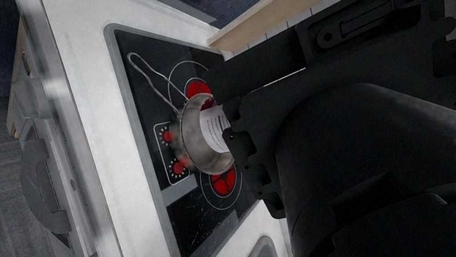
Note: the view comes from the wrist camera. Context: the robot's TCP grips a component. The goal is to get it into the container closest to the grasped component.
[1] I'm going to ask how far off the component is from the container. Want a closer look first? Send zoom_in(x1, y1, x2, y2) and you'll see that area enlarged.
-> zoom_in(140, 50, 300, 210)
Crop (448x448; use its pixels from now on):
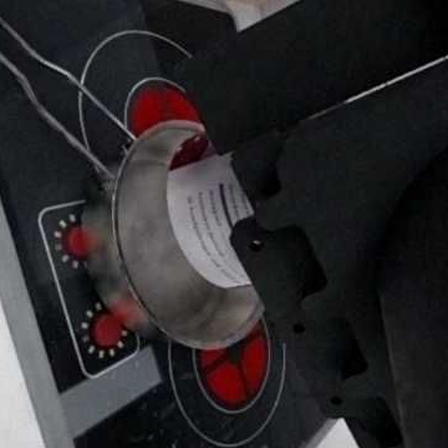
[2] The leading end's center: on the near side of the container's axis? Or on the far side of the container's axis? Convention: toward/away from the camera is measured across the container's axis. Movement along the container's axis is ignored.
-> Near side
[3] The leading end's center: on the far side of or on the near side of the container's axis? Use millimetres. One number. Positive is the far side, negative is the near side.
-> -5
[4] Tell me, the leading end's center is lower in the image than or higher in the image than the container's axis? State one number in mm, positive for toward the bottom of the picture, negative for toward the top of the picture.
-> -7
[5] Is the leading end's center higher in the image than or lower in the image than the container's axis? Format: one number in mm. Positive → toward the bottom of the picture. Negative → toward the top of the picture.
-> -7
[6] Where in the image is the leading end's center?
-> (224, 209)
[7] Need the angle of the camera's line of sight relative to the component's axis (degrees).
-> 52°
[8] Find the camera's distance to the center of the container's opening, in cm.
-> 21.2 cm
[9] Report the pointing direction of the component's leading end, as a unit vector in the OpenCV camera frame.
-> [-0.79, 0.19, 0.58]
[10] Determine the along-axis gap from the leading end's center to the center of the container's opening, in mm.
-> 15 mm
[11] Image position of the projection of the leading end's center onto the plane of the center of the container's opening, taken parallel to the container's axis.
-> (196, 216)
